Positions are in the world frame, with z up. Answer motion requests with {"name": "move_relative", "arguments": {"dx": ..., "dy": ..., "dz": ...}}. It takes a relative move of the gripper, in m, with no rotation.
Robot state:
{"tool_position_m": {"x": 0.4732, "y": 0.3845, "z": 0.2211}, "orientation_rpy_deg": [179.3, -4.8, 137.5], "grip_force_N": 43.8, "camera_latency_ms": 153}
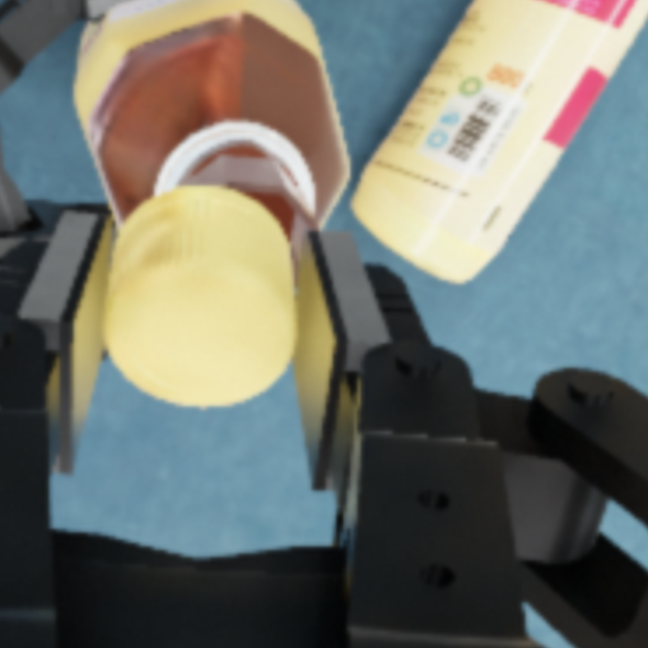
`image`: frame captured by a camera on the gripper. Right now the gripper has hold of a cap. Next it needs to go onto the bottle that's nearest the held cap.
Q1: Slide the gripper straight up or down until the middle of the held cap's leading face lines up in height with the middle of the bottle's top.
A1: {"name": "move_relative", "arguments": {"dx": 0.0000, "dy": 0.0000, "dz": -0.0039}}
